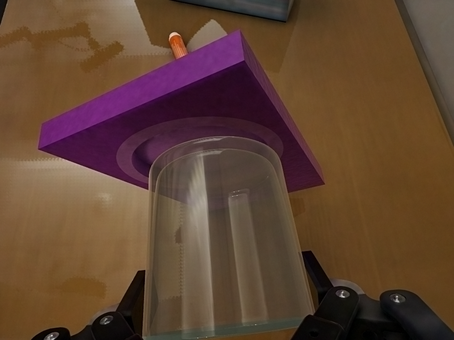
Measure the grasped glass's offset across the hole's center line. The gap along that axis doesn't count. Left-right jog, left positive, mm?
7.6 mm
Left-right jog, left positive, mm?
7.6 mm
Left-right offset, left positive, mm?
-7.6 mm
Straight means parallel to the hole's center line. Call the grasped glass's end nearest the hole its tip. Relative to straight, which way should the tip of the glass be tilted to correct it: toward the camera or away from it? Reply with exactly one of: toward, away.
toward
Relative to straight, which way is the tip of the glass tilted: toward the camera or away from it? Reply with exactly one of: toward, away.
away
